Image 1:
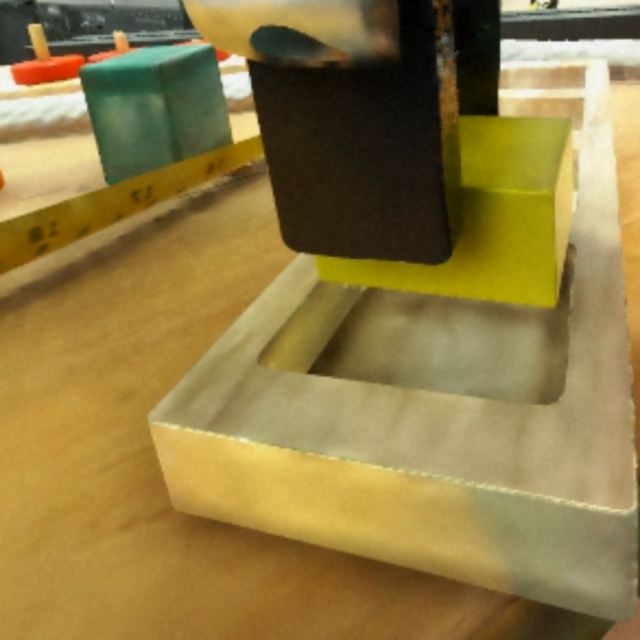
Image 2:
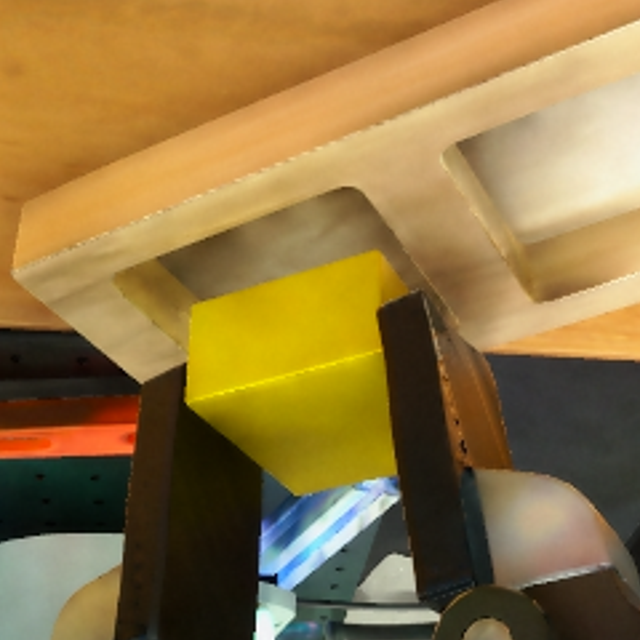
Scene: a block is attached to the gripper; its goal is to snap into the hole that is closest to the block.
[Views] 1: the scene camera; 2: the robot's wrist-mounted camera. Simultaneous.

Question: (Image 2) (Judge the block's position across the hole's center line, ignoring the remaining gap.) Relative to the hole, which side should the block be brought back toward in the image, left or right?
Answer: Left
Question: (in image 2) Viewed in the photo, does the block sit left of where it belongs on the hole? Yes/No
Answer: No
